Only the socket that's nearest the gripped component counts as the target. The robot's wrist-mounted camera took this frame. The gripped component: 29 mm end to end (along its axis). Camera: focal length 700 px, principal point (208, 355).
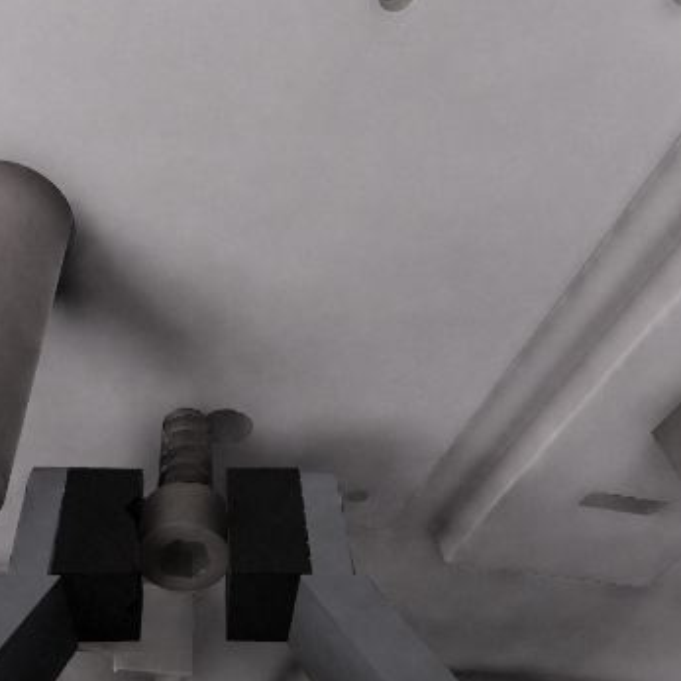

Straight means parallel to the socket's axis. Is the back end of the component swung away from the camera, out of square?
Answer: No
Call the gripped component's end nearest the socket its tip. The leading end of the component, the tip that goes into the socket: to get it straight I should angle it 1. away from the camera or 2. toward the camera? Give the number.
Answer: 2
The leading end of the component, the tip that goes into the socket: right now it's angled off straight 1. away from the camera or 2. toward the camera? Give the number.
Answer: 1
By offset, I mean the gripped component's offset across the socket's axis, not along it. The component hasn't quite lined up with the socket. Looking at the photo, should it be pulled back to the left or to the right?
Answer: It should be pulled back to the right.
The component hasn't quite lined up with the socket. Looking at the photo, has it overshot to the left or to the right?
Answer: It has overshot to the left.
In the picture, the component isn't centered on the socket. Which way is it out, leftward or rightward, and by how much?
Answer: Leftward, 6 mm
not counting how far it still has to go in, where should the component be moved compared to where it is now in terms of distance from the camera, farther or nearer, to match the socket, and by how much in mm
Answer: farther, 2 mm
